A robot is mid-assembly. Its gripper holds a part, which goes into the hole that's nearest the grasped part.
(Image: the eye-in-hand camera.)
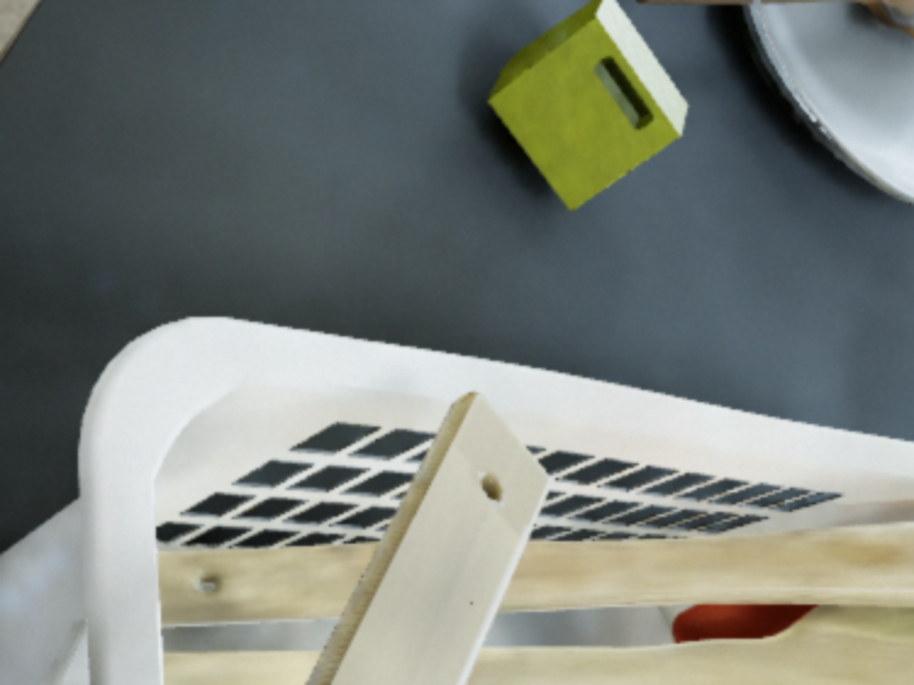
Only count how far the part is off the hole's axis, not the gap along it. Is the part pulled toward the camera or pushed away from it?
pulled
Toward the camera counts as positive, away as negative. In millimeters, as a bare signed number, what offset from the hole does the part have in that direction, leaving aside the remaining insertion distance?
2.7
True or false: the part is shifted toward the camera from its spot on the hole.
True
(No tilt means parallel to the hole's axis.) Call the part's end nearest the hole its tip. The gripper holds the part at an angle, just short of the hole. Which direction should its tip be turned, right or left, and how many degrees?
Left, 4.6 degrees
